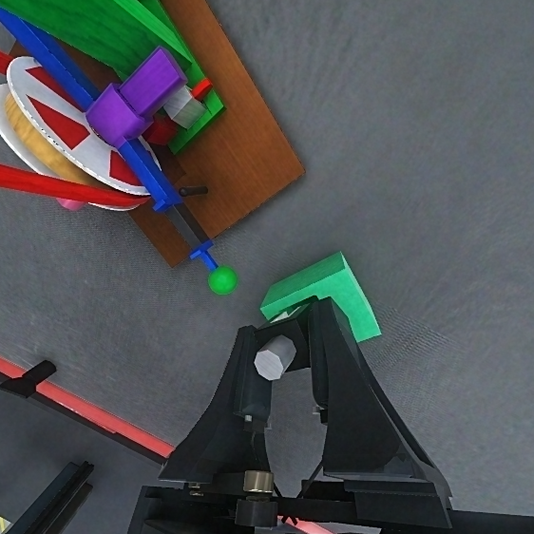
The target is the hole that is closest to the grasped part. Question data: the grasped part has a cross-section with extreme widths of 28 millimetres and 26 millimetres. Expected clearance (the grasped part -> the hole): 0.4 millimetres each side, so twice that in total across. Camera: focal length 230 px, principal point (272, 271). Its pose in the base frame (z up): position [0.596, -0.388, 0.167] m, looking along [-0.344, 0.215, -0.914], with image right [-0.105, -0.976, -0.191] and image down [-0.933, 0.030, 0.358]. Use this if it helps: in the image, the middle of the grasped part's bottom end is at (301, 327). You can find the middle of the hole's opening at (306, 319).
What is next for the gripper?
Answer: Tilt the grasped part's tail end 15° right and 10° farther from the camera, pivoting on its leading end. Twist it 2° counterclockwise, as seen from its tail end. Shift the grasped part 2.6 mm right and 0.7 mm closer to the camera. Then slide it straight in.
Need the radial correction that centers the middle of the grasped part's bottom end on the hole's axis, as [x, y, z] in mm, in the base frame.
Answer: [0.2, -2.7, 0.0]
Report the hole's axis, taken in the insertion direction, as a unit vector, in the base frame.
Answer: [0.00, 0.00, -1.00]
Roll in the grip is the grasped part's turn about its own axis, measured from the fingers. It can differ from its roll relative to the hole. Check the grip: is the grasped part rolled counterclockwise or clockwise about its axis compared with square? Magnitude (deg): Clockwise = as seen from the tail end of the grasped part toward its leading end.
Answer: 0°
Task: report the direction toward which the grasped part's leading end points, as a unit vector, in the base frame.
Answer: [-0.21, -0.23, -0.95]
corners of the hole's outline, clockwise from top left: (277, 311), (315, 294), (335, 327), (297, 341)
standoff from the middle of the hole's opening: 9.4 mm
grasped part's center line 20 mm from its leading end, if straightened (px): (298, 348)
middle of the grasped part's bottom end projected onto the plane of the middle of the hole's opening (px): (302, 319)
